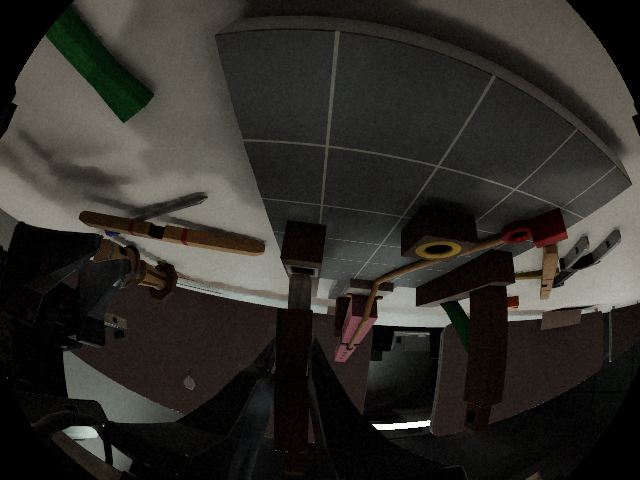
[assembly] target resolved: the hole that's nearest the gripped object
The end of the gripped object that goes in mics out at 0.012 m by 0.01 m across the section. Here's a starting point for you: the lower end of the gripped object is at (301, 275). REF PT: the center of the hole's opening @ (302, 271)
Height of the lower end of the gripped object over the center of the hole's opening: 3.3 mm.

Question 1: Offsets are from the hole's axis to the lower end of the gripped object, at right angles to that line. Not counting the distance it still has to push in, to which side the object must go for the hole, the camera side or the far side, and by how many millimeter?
To the far side, 4.7 mm.
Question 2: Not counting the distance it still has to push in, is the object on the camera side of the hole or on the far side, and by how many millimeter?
On the camera side, 4.7 mm.
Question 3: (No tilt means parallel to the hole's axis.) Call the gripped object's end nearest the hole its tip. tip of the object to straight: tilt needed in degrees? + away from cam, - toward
+3°
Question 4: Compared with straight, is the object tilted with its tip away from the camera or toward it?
It's tilted with its tip toward the camera.
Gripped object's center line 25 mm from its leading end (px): (298, 329)
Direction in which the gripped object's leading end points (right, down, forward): [0.04, -0.95, 0.32]
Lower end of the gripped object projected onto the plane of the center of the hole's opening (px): (302, 269)
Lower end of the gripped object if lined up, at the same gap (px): (301, 277)
